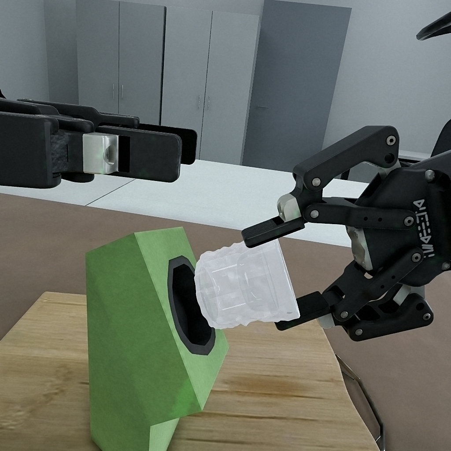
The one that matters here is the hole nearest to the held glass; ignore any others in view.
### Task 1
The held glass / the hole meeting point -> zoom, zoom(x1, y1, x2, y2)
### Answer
zoom(100, 170, 310, 380)
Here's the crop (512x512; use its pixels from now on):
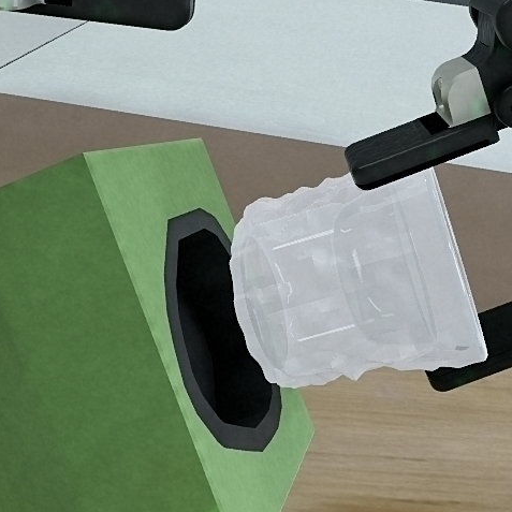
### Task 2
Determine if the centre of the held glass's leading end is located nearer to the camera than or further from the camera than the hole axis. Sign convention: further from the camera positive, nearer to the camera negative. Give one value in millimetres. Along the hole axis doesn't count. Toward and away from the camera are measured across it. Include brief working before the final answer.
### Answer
Leading end at (259, 297), hole at (225, 327)
Gap along the axis ≈ 9.6 mm
Pushed straight in, it lands at (228, 308)
Its miss has a component of 9.6 px further from the camera
Scale that way ≈ 1.24 px/mm
Offset = 9.6 / 1.24 = 7.7 mm
Answer: 7.7
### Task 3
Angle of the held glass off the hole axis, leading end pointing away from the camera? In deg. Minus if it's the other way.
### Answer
-2
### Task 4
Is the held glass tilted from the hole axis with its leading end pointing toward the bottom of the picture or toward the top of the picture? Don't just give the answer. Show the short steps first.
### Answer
Leading end at (259, 297)
50 mm back along its center line: (432, 249)
If it were straight, that would be at (427, 235)
The difference has a component of 15.0 px toward the bottom of the picture
At about 3.77 px/mm, that's 15.0 / 3.77 = 4.0 mm
Its tail end leans asin(4.0 / 50) = 5° that way, so its leading end points toward the top of the picture
Answer: up
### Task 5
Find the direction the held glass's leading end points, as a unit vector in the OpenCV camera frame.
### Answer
[-0.95, 0.29, 0.16]
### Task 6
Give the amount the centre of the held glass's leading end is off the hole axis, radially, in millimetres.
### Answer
9.0
